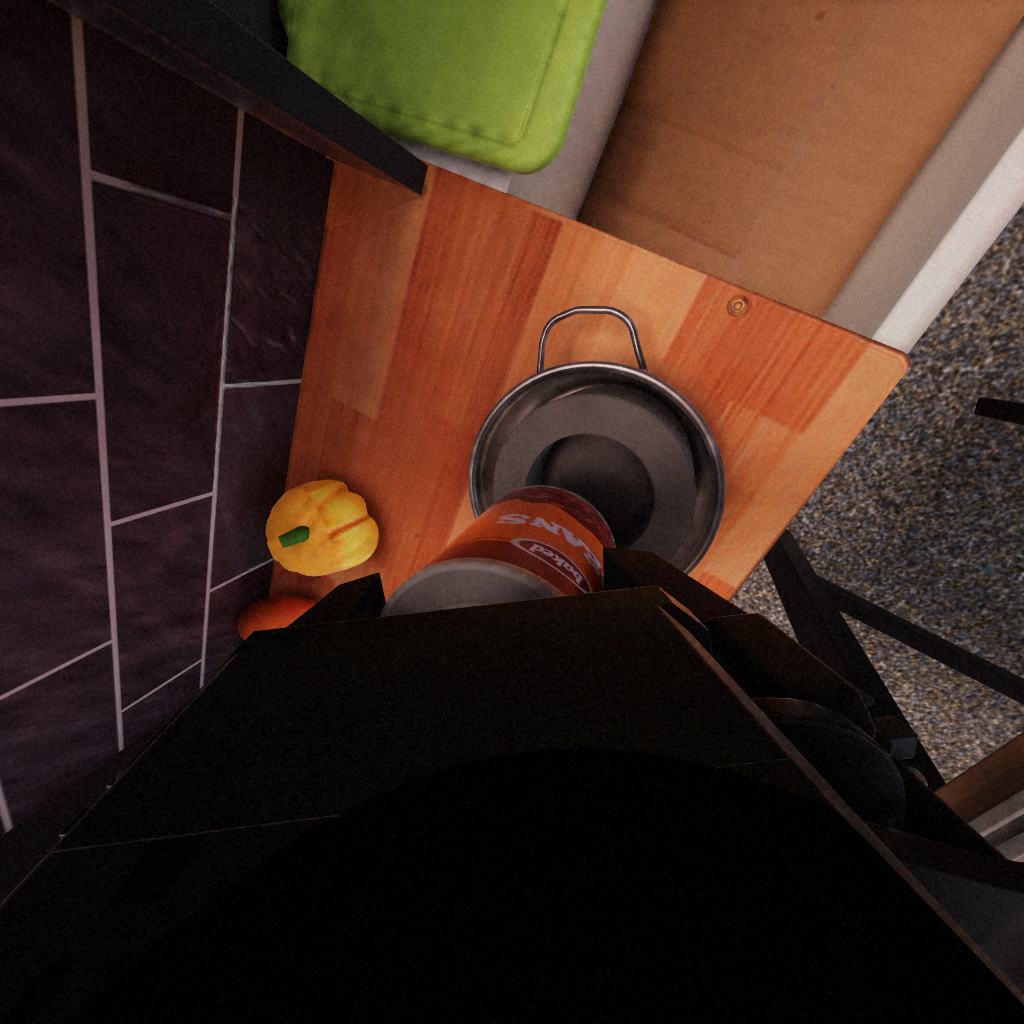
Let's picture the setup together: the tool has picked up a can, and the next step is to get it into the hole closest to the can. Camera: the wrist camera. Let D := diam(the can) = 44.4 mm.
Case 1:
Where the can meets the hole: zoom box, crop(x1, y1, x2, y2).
crop(420, 390, 700, 670)
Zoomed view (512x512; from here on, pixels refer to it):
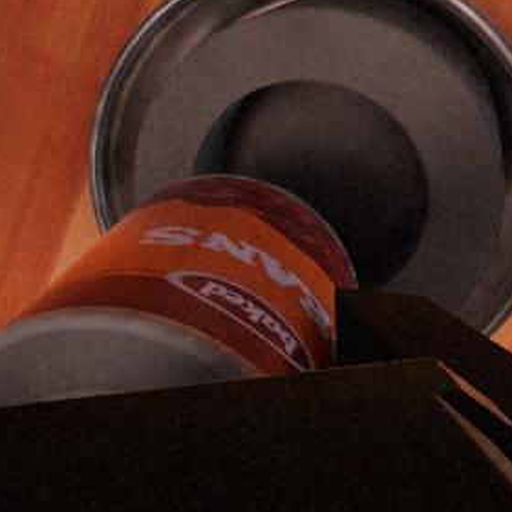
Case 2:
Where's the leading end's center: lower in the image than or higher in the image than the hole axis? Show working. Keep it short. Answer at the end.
Leading end at [226, 299], hole at [304, 198]
Gap along the axis ≈ 25.2 mm
Pushed straight in, it lands at [260, 248]
Its miss has a component of 54.7 px toward the bottom of the picture
Scale that way ≈ 4.81 px/mm
Offset = 54.7 / 4.81 = 11.4 mm
Answer: lower
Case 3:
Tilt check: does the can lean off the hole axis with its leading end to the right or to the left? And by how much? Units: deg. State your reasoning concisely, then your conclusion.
Leading end at [226, 299]
30 mm back along its center line: [186, 379]
If it were straight, that would be at [167, 388]
The difference has a component of 18.1 px to the right
At about 7.02 px/mm, that's 18.1 / 7.02 = 2.6 mm
Its tail end leans asin(2.6 / 30) = 5° that way, so its leading end points to the left
Answer: 5° left
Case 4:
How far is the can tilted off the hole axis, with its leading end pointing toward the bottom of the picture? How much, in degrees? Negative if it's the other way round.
4
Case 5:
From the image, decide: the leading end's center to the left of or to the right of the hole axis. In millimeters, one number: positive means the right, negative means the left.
-8.0
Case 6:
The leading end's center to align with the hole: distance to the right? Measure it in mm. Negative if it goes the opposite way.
8.0
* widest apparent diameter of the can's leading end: 261 px
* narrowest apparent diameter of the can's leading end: 237 px
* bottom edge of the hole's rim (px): [297, 305]
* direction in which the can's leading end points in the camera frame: [0.25, -0.27, 0.93]
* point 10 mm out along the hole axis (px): [293, 214]
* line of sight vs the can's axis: 24°
